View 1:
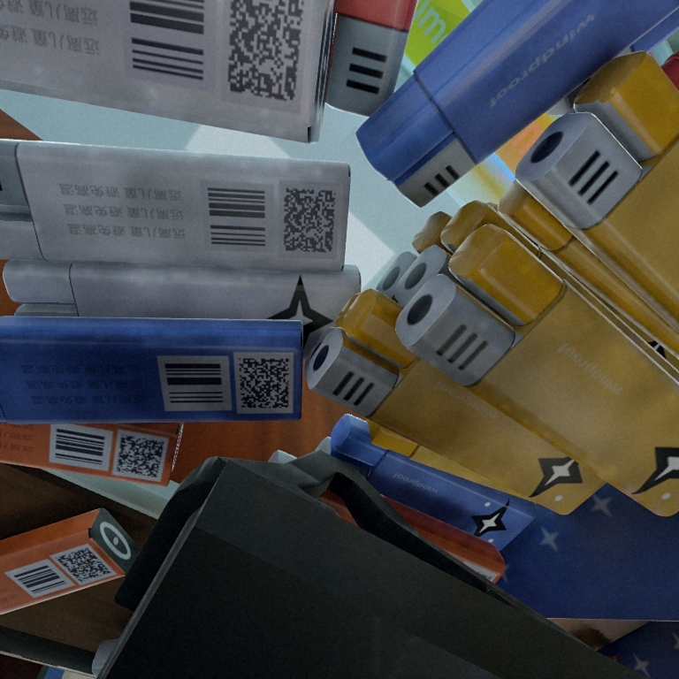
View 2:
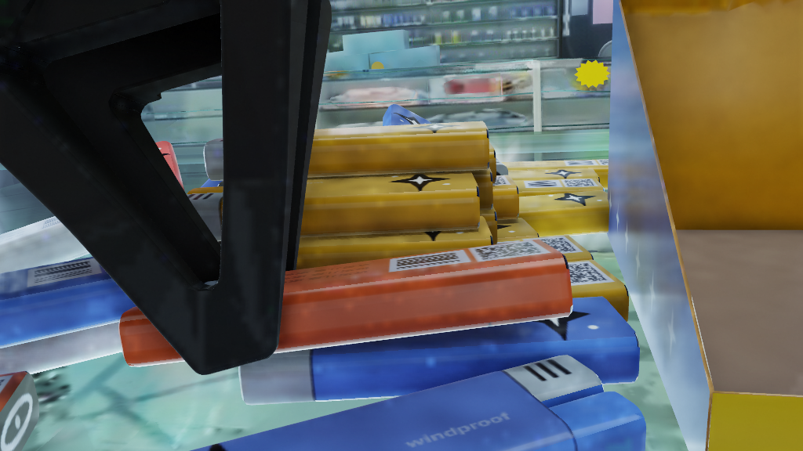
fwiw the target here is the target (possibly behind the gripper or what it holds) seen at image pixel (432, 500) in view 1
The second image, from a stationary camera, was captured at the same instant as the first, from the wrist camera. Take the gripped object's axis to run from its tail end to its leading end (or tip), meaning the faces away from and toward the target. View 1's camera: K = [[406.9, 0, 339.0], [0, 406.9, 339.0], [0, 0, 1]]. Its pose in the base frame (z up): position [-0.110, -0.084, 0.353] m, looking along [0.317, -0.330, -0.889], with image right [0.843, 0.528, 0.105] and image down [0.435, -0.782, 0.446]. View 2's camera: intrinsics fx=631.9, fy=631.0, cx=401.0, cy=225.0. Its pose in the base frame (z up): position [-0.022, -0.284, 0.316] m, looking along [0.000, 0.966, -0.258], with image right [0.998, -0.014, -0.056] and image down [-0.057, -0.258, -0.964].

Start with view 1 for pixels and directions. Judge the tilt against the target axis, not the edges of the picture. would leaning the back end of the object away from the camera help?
yes
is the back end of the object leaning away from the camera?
no
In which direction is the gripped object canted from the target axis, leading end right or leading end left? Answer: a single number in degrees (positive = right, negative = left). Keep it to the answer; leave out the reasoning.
-3.5
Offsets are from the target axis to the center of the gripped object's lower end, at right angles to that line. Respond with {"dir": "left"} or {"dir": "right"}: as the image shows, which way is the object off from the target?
{"dir": "left"}
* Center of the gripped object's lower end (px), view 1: (372, 524)
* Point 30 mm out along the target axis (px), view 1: (467, 589)
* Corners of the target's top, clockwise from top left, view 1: (348, 431), (541, 515), (498, 554), (308, 484)
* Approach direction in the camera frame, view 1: [-0.10, -0.45, 0.89]
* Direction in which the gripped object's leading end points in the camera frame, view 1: [-0.12, -0.29, 0.95]
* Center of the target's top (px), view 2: (434, 322)
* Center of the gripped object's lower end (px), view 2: (352, 330)
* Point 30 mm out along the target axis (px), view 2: (428, 190)
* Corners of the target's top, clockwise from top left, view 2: (258, 312), (604, 293), (641, 334), (235, 358)
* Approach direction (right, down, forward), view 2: [0.06, 0.96, 0.26]
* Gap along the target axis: 5.3 mm
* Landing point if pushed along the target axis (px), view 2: (354, 354)
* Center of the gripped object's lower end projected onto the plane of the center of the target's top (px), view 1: (369, 511)
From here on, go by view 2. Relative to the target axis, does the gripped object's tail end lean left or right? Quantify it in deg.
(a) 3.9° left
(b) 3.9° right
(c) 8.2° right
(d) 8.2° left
a
